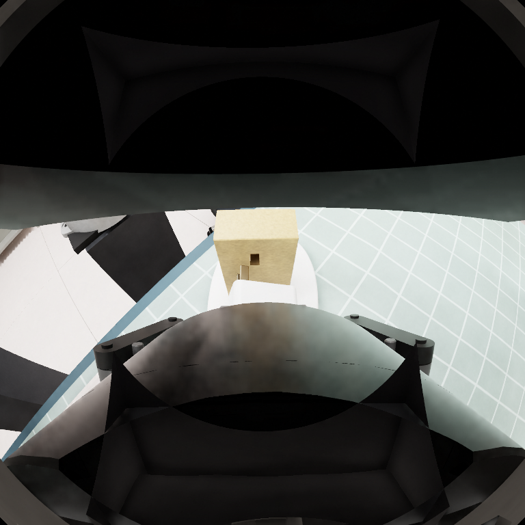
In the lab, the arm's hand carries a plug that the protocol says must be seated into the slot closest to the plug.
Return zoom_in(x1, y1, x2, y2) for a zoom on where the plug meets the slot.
zoom_in(180, 230, 280, 330)
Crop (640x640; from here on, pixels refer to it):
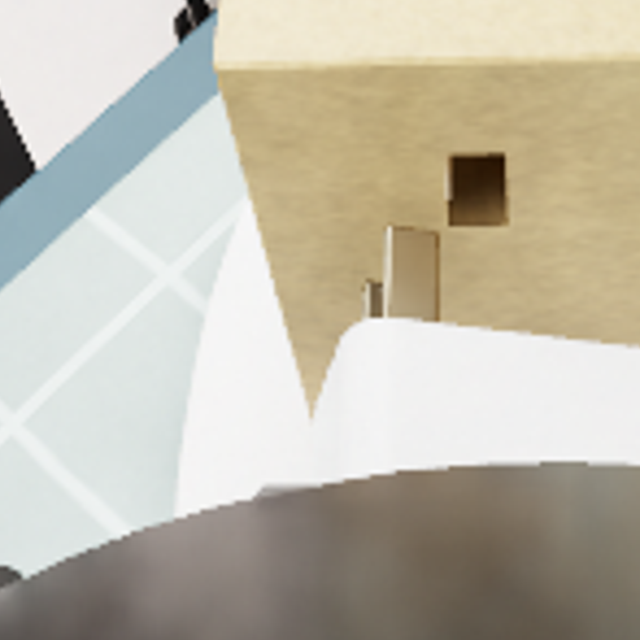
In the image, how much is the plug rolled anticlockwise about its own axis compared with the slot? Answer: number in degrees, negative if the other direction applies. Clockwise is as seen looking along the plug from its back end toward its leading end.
-16
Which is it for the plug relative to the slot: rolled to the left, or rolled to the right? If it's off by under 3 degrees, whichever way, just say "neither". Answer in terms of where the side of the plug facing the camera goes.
Right
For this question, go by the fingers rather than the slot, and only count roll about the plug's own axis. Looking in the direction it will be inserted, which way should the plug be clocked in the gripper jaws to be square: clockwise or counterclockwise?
Counterclockwise
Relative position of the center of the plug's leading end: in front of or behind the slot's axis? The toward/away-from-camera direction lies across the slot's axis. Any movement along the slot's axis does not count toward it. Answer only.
Behind
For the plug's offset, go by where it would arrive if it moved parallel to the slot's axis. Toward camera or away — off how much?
9 mm away from the camera.
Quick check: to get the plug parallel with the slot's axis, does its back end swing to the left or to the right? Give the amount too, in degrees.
0 degrees
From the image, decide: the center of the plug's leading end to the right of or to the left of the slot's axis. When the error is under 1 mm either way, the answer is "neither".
Left
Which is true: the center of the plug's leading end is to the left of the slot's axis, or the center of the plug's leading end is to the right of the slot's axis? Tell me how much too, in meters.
Left, 0.009 m
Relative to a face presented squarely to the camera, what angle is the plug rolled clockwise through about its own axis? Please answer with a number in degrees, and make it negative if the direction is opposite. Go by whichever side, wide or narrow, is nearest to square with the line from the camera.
11
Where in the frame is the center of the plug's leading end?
(400, 258)
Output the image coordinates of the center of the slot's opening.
(476, 191)
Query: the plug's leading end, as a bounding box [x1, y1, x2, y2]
[363, 222, 440, 291]
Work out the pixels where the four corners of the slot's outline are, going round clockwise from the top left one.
(442, 154), (505, 153), (508, 225), (448, 226)
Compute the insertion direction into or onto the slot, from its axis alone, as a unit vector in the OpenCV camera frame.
[-0.02, -0.84, 0.54]
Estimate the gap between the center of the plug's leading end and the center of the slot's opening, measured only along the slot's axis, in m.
0.004 m
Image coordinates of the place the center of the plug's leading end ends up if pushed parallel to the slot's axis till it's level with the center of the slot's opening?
(401, 231)
